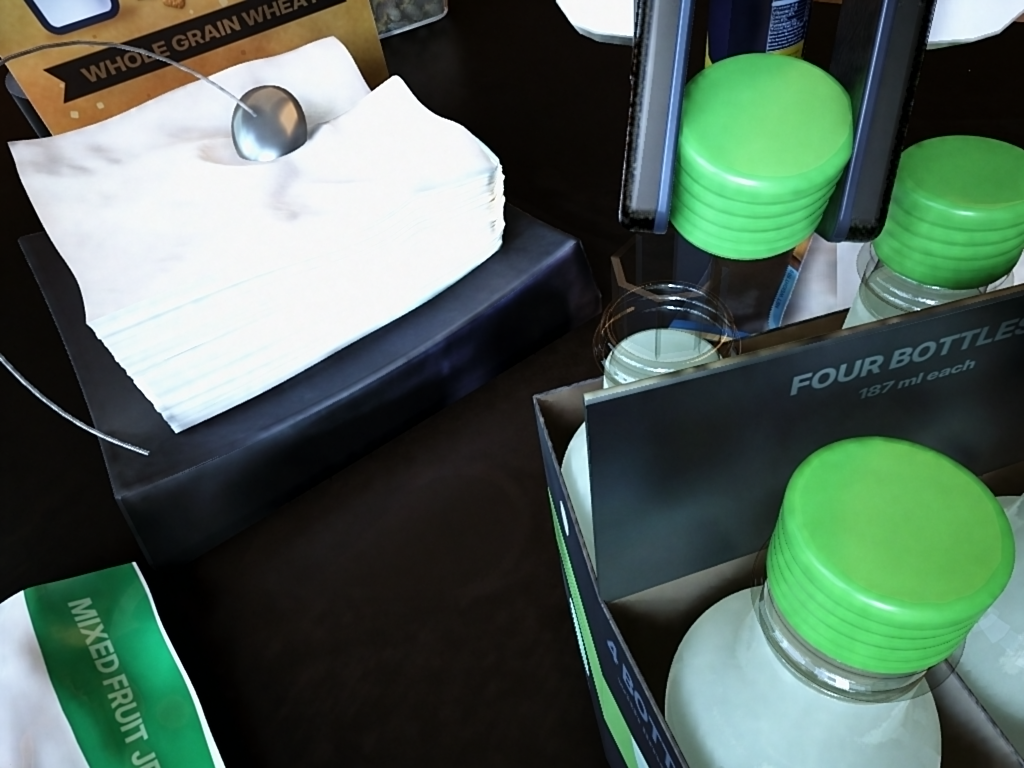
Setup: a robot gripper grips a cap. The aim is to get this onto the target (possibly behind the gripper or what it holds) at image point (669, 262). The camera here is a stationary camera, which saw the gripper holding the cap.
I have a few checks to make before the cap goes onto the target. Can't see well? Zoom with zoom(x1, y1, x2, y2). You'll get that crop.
zoom(544, 0, 1024, 480)
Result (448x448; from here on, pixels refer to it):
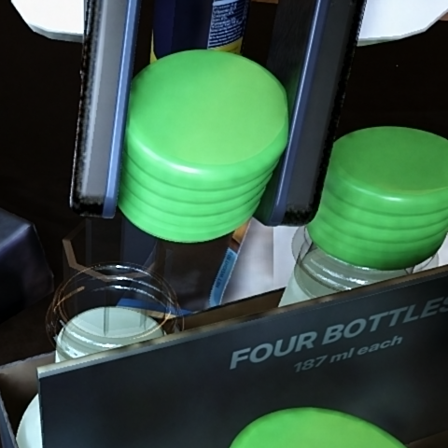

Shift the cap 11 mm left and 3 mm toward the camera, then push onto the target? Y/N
No. Swing the cap's tail end 6 deg left and 16 deg away from the camera, pivoting on its bottom. Then make that move, and push it straight on.
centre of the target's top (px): [116, 245]
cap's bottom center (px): [183, 183]
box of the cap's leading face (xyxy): [108, 126, 261, 245]
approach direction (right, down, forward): [0.12, 0.66, 0.74]
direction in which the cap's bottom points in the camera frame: [0.08, 0.42, 0.91]
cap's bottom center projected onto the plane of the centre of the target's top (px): [176, 238]
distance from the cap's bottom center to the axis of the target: 11 mm
